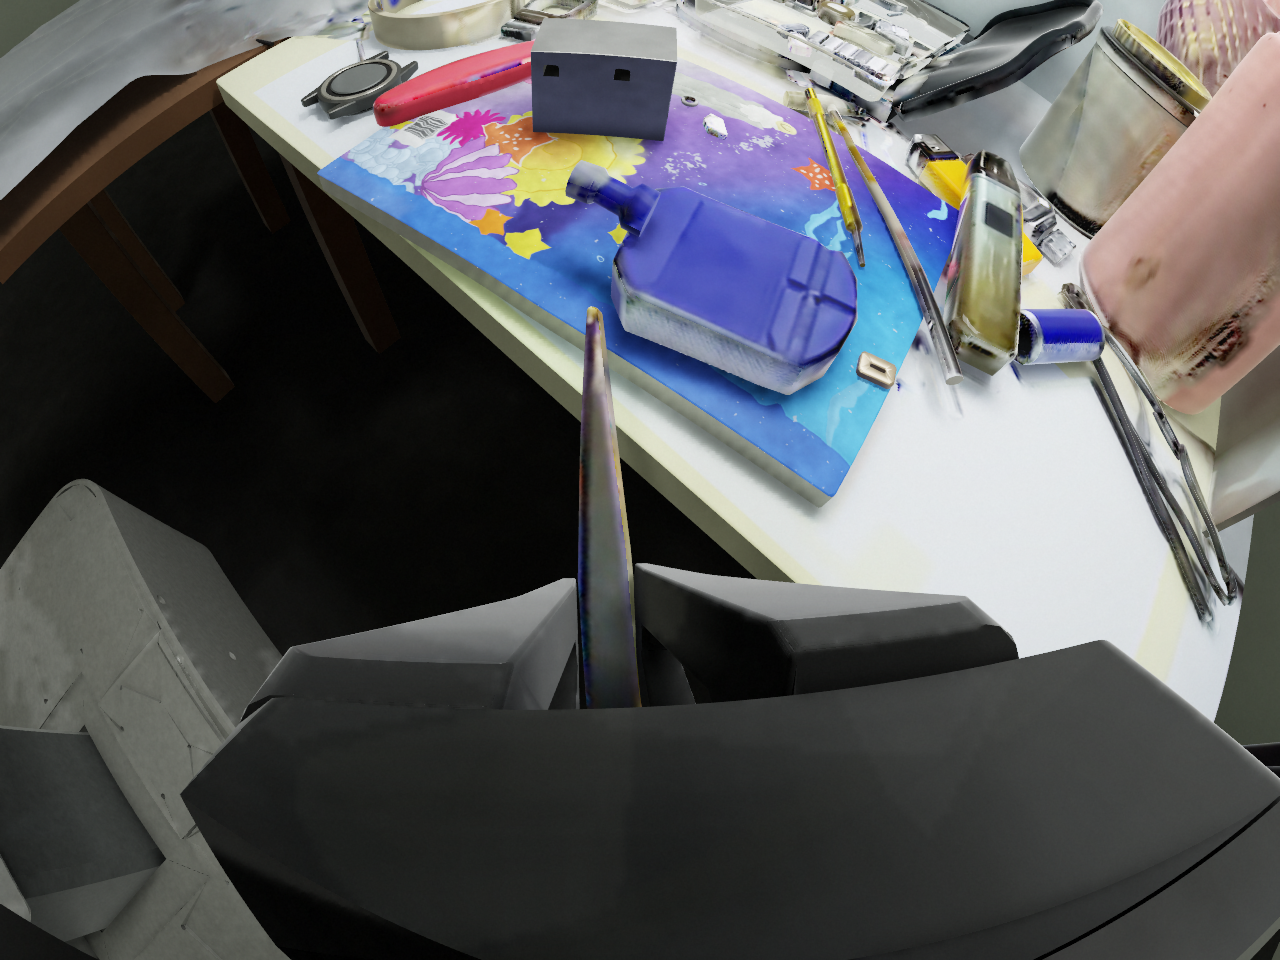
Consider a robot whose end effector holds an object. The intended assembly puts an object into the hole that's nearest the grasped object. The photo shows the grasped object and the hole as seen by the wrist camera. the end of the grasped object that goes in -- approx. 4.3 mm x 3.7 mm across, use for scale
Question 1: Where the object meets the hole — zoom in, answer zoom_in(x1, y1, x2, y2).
zoom_in(330, 0, 880, 550)
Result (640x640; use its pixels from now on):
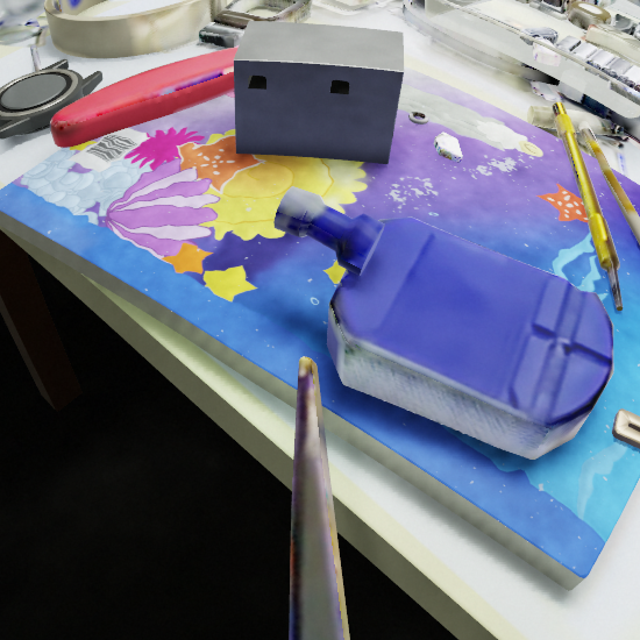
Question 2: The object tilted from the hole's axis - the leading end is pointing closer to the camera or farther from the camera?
closer
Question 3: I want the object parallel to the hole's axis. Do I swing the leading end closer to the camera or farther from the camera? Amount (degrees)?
farther, 13 degrees
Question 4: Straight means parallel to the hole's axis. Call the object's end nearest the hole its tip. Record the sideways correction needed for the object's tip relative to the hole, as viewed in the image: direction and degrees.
Right, 7°
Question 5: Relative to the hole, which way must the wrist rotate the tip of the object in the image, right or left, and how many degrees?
Right, 7 degrees
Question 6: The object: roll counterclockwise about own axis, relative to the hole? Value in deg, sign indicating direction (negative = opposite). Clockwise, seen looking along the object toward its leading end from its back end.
22
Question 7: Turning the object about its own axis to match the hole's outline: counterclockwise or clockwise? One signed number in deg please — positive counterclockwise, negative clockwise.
-22
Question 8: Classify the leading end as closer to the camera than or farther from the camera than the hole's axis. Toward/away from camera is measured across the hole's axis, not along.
closer
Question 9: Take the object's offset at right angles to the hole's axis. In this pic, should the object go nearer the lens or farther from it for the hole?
Farther
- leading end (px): [306, 358]
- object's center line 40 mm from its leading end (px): [318, 579]
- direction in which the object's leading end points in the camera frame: [-0.06, -0.99, 0.13]
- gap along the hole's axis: 111 mm
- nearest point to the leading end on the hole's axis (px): [308, 380]
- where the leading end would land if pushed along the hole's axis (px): [340, 67]
